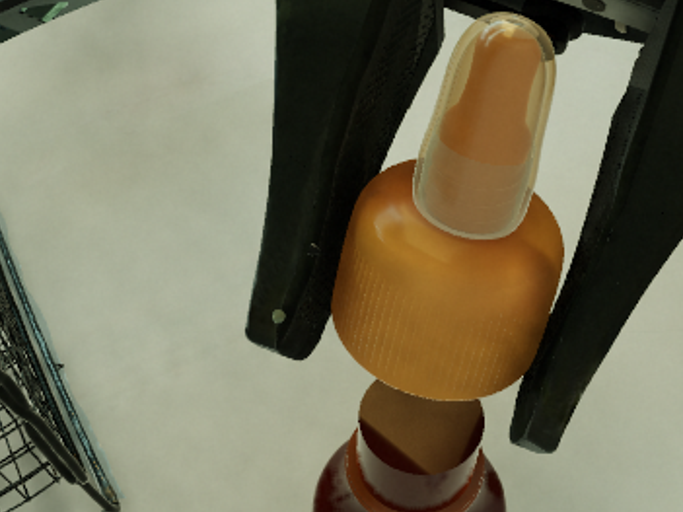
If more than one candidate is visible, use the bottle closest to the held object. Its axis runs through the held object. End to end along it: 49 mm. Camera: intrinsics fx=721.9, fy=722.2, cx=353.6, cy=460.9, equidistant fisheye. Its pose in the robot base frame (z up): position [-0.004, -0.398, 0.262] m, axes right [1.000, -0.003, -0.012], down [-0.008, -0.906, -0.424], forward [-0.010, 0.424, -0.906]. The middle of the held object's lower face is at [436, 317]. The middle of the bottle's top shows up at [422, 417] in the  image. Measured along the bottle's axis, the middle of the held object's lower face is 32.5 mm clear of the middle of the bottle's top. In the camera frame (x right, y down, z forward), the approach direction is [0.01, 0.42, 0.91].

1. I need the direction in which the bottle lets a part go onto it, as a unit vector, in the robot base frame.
[0.00, 0.00, -1.00]
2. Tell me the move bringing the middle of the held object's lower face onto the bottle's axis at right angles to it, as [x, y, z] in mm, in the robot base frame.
[0.1, 0.1, 0.0]
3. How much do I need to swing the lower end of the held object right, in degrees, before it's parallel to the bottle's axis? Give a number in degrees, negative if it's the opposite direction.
6
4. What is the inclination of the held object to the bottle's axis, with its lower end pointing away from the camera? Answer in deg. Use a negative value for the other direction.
-7
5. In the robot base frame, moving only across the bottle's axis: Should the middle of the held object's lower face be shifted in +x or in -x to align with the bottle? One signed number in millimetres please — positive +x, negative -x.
0.1
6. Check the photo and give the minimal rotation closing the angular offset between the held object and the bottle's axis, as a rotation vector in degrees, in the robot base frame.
[6, -7, 0]
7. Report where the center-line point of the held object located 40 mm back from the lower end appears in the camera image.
[499, 93]
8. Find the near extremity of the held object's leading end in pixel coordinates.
[425, 400]
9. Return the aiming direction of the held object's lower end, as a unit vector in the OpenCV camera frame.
[-0.11, 0.52, 0.85]
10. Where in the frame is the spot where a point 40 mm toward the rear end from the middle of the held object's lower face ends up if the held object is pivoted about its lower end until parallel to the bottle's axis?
[463, 109]
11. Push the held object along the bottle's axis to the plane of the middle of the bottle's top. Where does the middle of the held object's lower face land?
[421, 417]
